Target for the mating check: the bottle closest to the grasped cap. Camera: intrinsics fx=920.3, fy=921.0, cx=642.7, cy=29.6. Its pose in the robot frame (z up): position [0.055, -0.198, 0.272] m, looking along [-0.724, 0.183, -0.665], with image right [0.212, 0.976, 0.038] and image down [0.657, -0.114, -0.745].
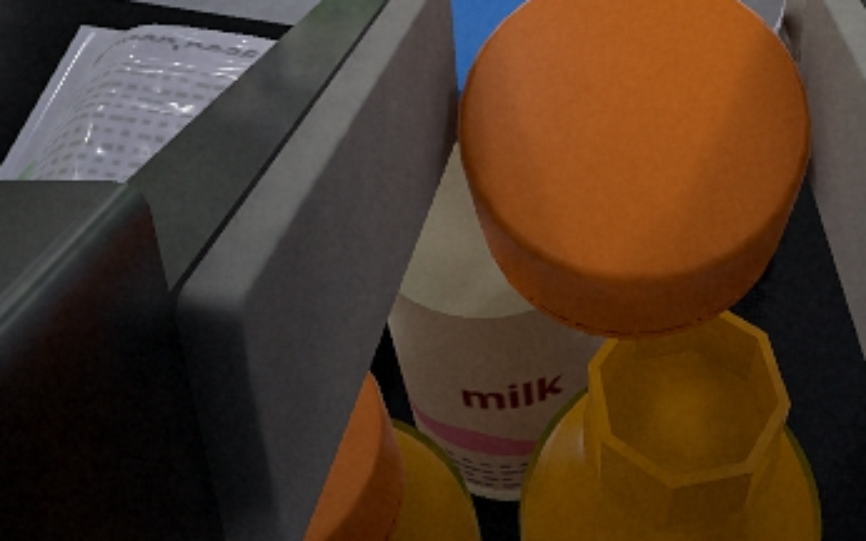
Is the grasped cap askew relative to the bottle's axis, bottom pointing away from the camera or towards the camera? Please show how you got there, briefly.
If it were straight, the grasped cap would be seen about 39° from end-on
It's seen about 23° from end-on
Its top leans 39 - 23 = 16° towards the camera, so its bottom points away from the camera
Answer: away
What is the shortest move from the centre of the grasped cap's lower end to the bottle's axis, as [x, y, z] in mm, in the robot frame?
[3.8, 7.9, 0.0]
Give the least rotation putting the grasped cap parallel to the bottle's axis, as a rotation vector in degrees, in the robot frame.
[-4, -15, 0]
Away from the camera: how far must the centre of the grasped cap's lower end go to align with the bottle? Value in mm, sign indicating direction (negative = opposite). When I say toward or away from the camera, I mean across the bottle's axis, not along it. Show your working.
Bottom at (632, 184), bottle at (687, 384)
Gap along the axis ≈ 39.0 mm
Pushed straight on, it lands at (623, 368)
Its miss has a component of 8.0 px away from the camera
Scale that way ≈ 7.1 px/mm
Offset = 8.0 / 7.1 = 1.1 mm
Answer: -1.1
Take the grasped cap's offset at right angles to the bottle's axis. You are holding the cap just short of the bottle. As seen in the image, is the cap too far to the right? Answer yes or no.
No
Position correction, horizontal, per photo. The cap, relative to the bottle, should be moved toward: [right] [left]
Right
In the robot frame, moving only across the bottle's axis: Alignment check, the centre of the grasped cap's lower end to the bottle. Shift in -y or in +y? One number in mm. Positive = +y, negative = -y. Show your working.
Move right ≈ 8.7 mm, along [0.31, 0.95, 0.00]
Move away from the camera ≈ -1.1 mm, along [-0.95, 0.31, 0.00]
y: 8.7 × 0.95 + -1.1 × 0.31 = 7.9 mm
Answer: +7.9
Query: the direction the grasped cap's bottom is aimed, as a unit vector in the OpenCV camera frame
[-0.03, 0.53, 0.84]
